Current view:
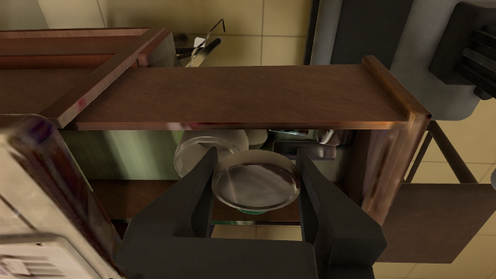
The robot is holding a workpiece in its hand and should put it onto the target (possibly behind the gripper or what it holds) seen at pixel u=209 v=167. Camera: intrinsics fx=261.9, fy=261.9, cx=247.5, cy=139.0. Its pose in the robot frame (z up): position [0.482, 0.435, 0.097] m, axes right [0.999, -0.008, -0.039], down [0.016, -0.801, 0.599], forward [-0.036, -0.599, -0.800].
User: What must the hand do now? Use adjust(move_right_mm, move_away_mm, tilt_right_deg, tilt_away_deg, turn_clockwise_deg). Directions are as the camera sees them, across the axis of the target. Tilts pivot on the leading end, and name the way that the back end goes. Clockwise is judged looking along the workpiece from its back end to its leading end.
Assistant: adjust(-30.3, 9.5, -1, -10, 0)
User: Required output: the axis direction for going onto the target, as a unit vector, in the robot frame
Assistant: [0.00, 0.00, -1.00]
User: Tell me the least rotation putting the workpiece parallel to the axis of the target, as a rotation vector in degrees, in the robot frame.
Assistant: [-10, 0, 0]
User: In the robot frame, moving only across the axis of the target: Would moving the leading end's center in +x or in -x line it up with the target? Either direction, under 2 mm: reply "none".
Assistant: -x
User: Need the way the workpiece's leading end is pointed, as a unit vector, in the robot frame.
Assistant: [0.00, 0.17, -0.98]
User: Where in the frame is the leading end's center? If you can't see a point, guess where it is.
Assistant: (256, 177)
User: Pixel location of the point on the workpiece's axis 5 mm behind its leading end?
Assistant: (255, 184)
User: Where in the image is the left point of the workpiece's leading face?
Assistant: (213, 173)
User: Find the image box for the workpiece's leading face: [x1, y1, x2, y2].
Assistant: [213, 149, 299, 199]
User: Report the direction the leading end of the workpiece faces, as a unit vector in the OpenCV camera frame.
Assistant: [0.04, -0.73, 0.68]
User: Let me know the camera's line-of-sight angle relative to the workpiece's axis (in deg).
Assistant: 55.0°
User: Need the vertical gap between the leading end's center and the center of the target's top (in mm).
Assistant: 13.6 mm
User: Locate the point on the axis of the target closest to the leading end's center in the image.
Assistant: (206, 182)
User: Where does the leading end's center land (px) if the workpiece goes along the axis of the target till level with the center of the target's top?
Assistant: (256, 162)
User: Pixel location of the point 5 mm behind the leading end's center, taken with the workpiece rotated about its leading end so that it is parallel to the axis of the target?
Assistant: (255, 183)
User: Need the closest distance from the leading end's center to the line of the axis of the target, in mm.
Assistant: 31.8 mm
